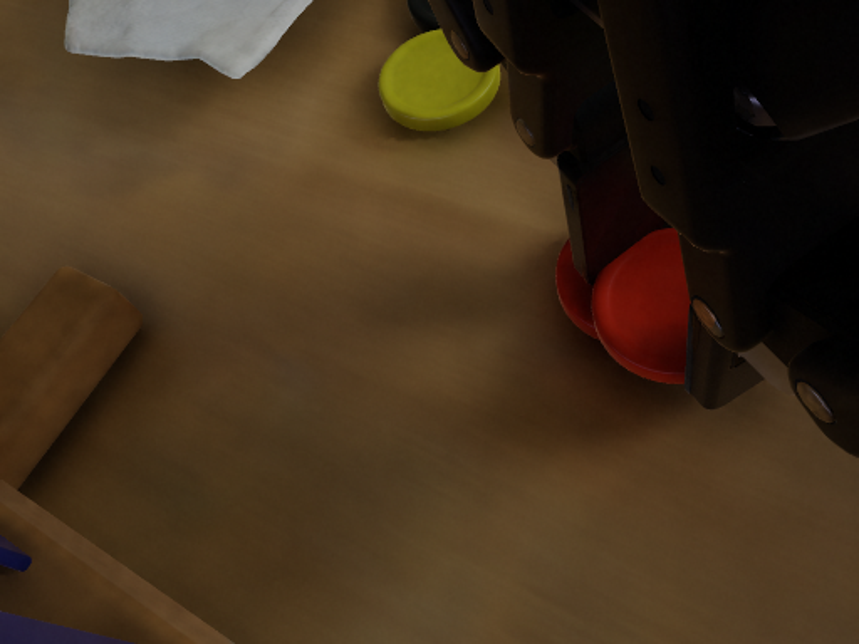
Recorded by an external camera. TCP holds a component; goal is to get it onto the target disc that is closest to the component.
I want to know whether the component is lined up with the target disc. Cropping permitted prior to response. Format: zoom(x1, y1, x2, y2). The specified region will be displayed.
zoom(409, 40, 859, 490)
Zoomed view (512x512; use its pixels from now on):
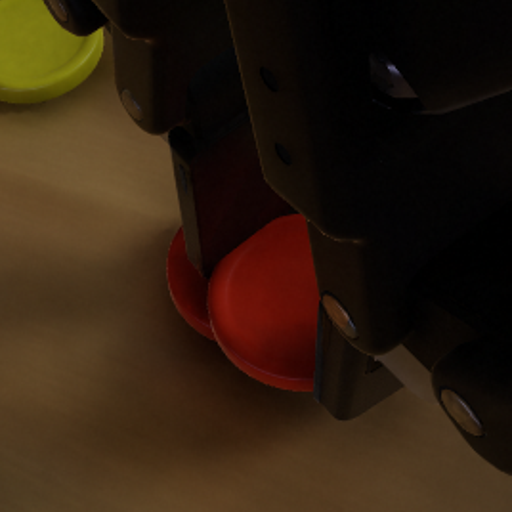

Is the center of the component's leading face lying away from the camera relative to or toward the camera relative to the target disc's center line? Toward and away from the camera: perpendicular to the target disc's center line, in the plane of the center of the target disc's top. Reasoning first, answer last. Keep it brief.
Lower end at (304, 307), target disc at (253, 259)
Gap along the axis ≈ 3.1 mm
Pushed straight on, it lands at (303, 316)
Its miss has a component of 55.5 px toward the camera
Scale that way ≈ 4.85 px/mm
Offset = 55.5 / 4.85 = 11.4 mm
Final answer: Toward

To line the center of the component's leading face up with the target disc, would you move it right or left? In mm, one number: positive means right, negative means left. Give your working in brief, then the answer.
Lower end at (304, 307), target disc at (253, 259)
Gap along the axis ≈ 3.1 mm
Pushed straight on, it lands at (303, 316)
Its miss has a component of 51.8 px right
Scale that way ≈ 5.82 px/mm
Offset = 51.8 / 5.82 = 8.9 mm
Final answer: -8.9
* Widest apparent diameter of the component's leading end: 194 px
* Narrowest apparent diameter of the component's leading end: 165 px
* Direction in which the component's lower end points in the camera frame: [0.26, 0.45, 0.86]
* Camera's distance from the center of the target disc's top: 17.1 cm
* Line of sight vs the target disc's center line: 32°
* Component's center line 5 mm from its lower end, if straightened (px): (305, 292)
